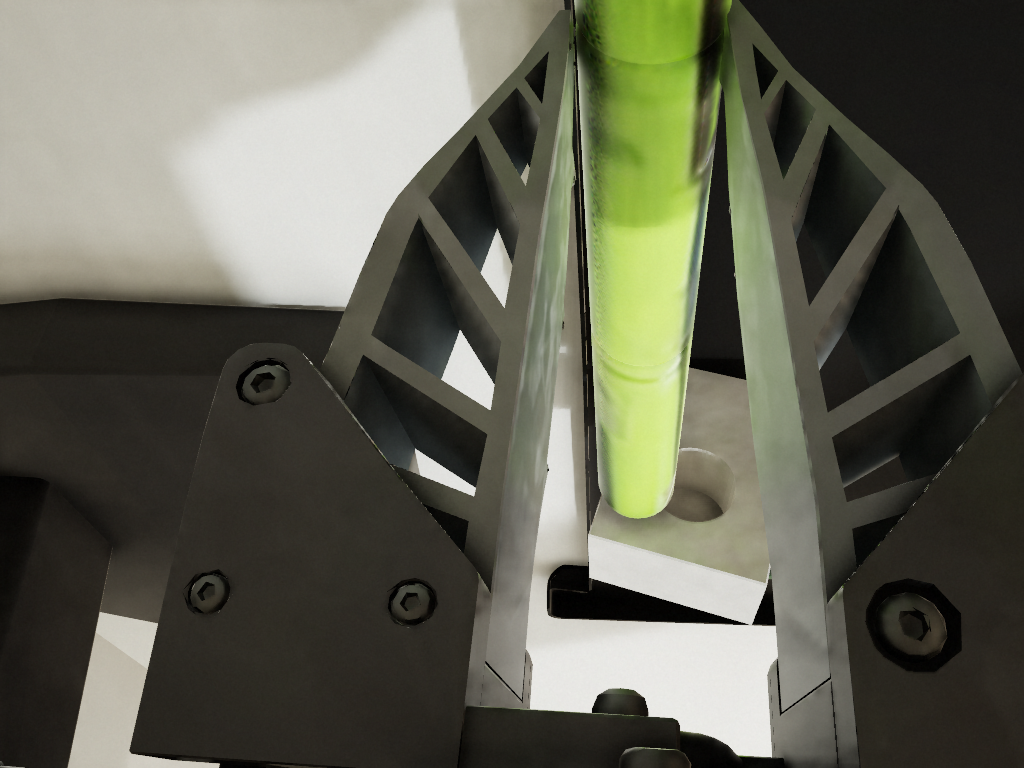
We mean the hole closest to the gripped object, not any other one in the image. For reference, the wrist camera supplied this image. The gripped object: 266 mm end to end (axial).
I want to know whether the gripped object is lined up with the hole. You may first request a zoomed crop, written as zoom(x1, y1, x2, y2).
zoom(440, 250, 790, 600)
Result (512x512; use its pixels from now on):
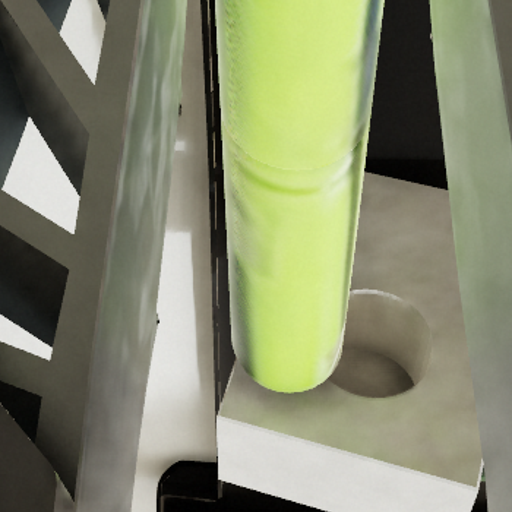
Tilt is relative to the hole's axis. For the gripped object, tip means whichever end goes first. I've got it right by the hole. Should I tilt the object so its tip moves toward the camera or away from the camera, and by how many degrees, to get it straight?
Tip toward the camera, 2.9°
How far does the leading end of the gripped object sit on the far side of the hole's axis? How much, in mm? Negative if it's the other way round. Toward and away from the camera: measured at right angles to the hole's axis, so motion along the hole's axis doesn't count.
-4.5
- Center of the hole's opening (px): (370, 342)
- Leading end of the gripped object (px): (288, 345)
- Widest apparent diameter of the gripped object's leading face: 107 px
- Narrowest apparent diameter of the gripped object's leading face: 96 px
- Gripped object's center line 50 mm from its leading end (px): (294, 194)
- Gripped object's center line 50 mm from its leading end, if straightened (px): (298, 179)
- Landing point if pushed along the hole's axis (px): (287, 354)
